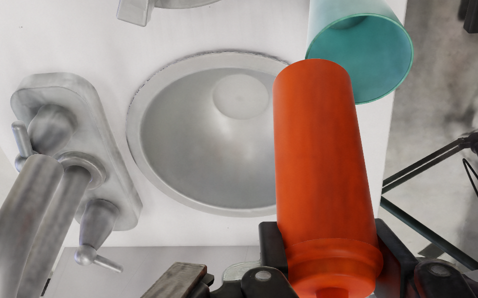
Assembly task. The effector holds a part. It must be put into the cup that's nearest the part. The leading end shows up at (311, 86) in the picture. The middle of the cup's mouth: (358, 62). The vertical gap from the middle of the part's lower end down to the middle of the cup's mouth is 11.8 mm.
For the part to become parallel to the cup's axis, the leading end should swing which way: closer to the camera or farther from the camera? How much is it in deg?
10.2 deg farther
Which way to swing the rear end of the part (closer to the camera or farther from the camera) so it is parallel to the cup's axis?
Closer
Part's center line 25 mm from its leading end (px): (315, 129)
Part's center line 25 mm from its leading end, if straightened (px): (314, 121)
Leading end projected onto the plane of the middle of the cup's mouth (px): (309, 72)
